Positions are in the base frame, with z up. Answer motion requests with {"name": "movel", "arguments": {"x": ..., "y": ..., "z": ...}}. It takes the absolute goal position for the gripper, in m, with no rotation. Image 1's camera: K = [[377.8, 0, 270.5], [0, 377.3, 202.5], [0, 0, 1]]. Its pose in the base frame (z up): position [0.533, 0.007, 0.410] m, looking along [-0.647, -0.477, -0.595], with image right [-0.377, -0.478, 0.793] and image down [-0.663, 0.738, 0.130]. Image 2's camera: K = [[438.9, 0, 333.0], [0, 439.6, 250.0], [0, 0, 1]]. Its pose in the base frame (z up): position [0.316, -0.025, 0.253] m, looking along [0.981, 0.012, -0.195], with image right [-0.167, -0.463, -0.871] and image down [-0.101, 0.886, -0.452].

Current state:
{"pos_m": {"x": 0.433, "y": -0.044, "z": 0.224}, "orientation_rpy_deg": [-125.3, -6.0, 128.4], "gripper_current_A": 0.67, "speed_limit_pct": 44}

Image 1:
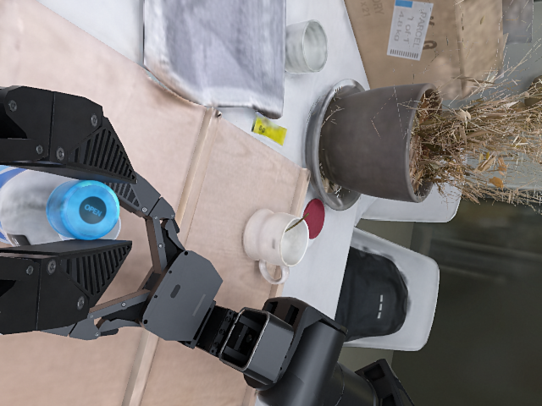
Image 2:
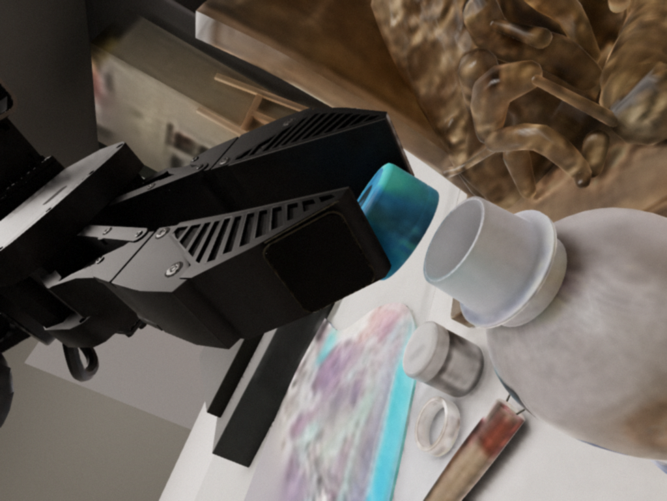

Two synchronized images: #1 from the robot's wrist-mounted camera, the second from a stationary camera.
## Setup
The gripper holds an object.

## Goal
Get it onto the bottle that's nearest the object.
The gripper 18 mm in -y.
{"name": "movel", "arguments": {"x": 0.433, "y": -0.062, "z": 0.224}}

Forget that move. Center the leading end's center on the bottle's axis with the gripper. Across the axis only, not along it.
{"name": "movel", "arguments": {"x": 0.413, "y": -0.047, "z": 0.224}}
